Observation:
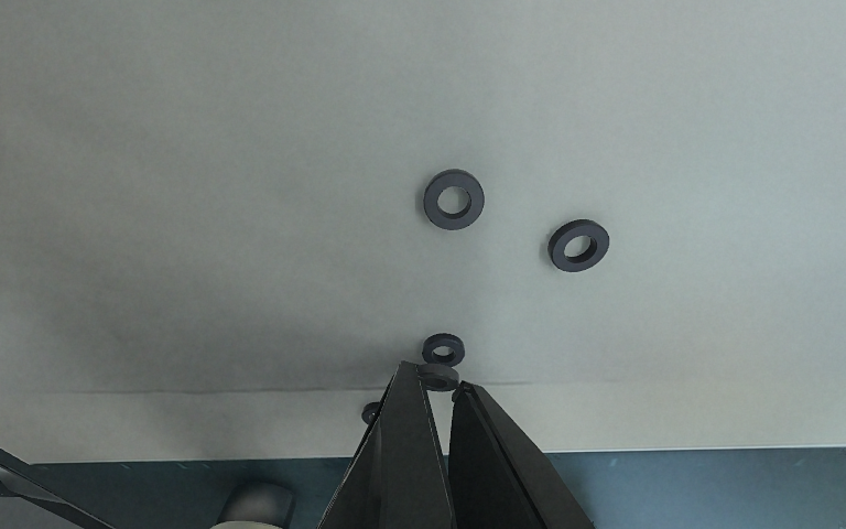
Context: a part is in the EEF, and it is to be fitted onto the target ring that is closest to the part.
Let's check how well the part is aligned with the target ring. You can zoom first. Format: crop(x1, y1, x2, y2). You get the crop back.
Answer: crop(370, 290, 490, 410)
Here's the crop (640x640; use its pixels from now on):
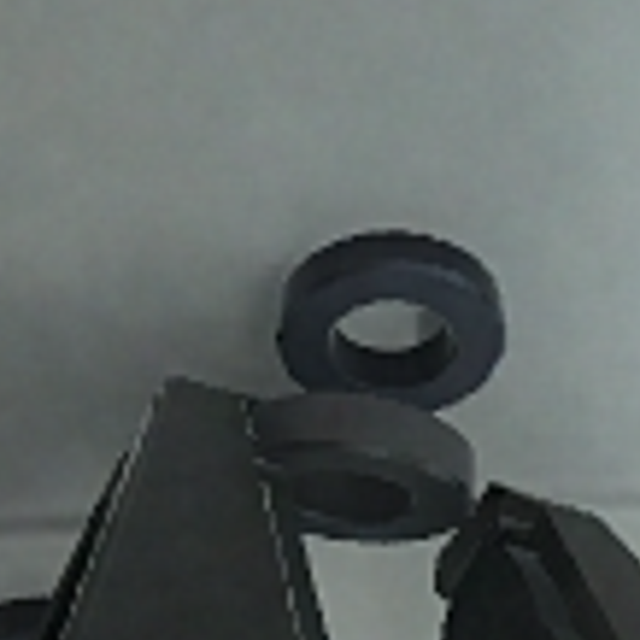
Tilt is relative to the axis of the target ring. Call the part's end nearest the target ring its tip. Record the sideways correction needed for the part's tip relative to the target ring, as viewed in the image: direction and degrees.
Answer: Left, 6°
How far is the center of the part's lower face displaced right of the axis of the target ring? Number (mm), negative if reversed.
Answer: -1.7
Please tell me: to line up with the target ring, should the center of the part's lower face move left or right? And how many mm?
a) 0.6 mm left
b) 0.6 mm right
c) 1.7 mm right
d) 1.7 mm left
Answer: c
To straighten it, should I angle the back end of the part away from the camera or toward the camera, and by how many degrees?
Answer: Toward the camera, 15 degrees
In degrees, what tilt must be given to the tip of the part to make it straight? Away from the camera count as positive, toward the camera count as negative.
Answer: +15°
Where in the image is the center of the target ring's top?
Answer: [392, 347]
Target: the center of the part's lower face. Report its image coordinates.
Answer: [353, 443]
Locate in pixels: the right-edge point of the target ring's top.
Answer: [508, 344]
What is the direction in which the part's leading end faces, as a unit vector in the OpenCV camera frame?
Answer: [0.12, -0.73, 0.67]
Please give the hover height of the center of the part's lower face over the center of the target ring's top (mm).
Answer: 4.6
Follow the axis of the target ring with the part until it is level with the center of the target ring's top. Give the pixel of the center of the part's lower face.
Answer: [351, 347]
